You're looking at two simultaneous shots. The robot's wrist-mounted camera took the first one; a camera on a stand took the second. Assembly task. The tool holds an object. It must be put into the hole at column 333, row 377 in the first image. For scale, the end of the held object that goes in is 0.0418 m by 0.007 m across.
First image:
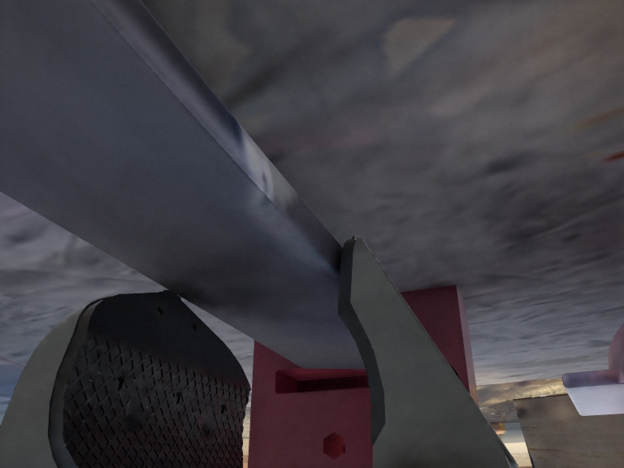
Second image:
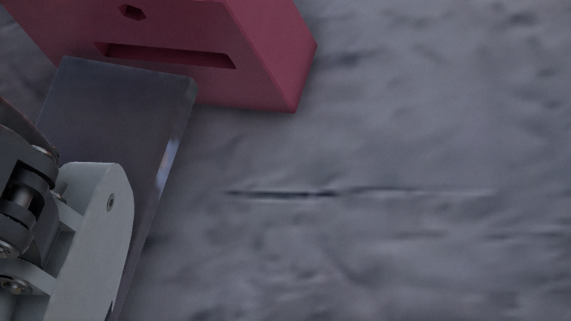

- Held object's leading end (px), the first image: [362, 359]
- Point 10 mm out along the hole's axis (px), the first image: [322, 370]
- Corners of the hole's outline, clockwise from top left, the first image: [275, 370], [394, 359], [396, 385], [274, 394]
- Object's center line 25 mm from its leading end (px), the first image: [337, 338]
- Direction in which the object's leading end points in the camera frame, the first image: [0.37, 0.43, 0.83]
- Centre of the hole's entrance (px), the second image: [163, 55]
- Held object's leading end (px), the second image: [131, 69]
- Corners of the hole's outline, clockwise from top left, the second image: [91, 41], [227, 53], [237, 69], [104, 56]
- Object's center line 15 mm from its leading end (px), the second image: [113, 114]
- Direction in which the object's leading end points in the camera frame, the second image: [0.29, -0.88, 0.37]
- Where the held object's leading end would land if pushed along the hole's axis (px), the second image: [134, 59]
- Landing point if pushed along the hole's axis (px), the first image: [365, 361]
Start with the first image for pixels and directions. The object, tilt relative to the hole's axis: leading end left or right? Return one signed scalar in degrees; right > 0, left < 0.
0
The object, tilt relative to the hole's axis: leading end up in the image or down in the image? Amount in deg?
0 degrees
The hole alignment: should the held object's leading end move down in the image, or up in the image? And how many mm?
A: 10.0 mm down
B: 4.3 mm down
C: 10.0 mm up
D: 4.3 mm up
B
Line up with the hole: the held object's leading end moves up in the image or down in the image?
Down
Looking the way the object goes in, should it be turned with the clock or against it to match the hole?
Against it
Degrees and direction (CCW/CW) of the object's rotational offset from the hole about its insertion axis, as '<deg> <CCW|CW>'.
5 CW
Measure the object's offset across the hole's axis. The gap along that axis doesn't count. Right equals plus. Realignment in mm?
-11.5 mm
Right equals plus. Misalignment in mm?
11.5 mm
